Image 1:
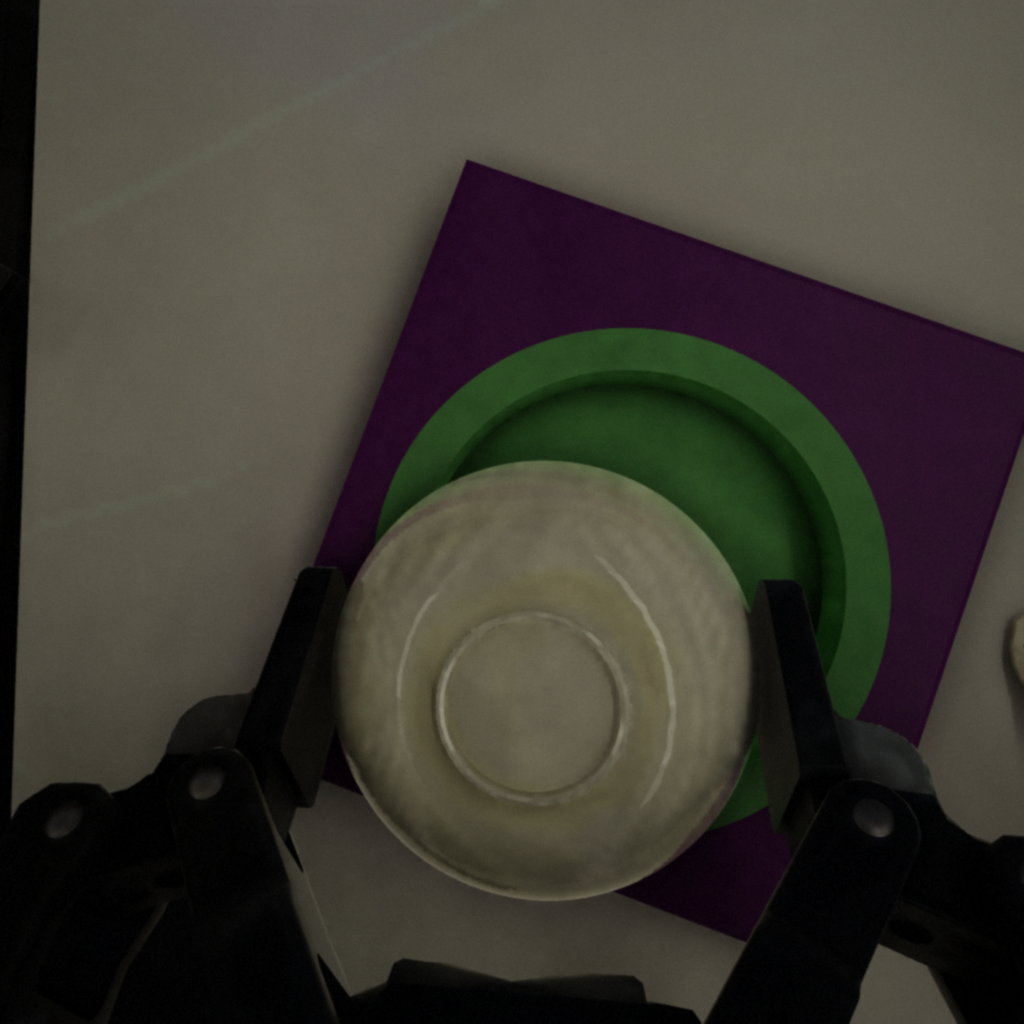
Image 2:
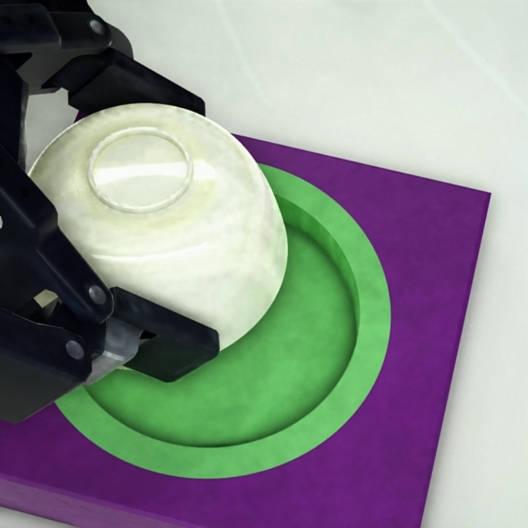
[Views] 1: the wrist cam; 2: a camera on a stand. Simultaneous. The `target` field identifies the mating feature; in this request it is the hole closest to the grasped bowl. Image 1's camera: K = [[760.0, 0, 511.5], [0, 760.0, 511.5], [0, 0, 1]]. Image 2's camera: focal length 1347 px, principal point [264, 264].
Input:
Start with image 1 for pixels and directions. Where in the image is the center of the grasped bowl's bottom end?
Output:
[543, 668]
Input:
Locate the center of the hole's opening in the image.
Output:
[629, 580]
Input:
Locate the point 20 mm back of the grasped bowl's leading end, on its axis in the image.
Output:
[537, 684]
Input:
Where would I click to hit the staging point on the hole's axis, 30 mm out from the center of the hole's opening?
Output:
[654, 586]
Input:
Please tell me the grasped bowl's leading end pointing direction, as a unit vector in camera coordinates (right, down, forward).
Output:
[0.09, 0.06, 0.99]
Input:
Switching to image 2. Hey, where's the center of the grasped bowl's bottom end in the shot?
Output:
[147, 248]
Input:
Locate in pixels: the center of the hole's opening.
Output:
[210, 307]
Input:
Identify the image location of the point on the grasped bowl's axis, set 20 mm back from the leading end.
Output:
[144, 206]
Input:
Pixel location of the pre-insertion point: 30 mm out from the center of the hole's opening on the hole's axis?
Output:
[209, 252]
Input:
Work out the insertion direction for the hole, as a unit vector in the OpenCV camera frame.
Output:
[-0.03, 0.51, 0.86]
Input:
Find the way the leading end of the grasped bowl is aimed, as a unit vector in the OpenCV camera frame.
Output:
[-0.03, 0.57, 0.82]
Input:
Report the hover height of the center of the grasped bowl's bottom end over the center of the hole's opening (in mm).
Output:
5.7
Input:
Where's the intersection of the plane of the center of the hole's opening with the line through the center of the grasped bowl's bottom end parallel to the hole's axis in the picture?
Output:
[148, 258]
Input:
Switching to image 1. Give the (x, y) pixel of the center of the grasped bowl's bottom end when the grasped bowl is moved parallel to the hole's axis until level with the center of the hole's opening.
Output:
[543, 663]
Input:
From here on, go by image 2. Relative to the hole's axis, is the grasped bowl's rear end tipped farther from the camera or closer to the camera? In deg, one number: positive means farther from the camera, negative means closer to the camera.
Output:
3.9
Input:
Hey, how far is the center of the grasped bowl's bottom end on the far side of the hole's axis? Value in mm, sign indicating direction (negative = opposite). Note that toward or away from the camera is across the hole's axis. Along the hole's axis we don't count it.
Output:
17.3
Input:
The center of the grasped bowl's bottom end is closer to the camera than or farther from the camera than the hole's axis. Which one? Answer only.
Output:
Farther
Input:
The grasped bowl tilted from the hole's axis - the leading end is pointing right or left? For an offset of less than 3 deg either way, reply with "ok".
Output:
ok
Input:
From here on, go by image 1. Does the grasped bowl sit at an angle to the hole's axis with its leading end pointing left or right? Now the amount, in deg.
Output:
3.9 deg right
